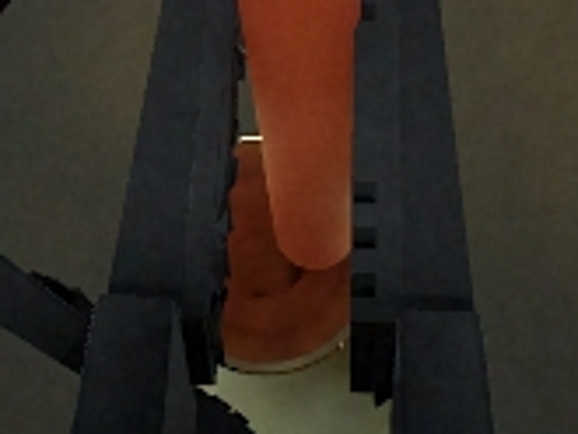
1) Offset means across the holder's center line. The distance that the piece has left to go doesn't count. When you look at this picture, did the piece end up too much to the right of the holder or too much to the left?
right

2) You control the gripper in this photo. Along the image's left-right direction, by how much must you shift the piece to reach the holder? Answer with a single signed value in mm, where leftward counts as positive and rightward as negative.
+8 mm

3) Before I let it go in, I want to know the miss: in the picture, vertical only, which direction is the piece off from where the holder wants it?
Up
